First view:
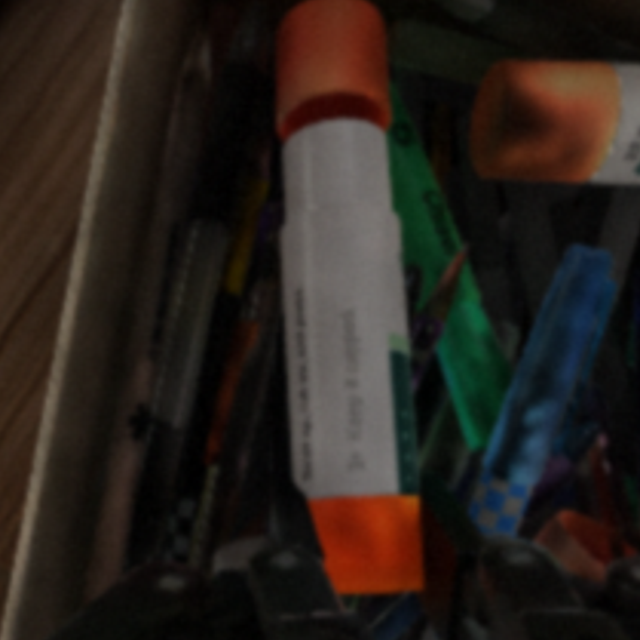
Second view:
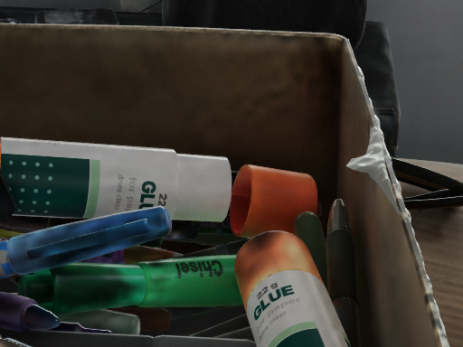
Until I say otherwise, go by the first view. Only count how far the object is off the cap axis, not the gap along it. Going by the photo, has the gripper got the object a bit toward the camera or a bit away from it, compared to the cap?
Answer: A bit toward the camera, 3.1 mm.
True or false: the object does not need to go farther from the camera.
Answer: False
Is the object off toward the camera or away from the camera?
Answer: toward the camera
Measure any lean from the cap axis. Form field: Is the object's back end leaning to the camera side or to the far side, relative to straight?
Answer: The back end leans 4.2° to the far side.
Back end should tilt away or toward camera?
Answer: toward
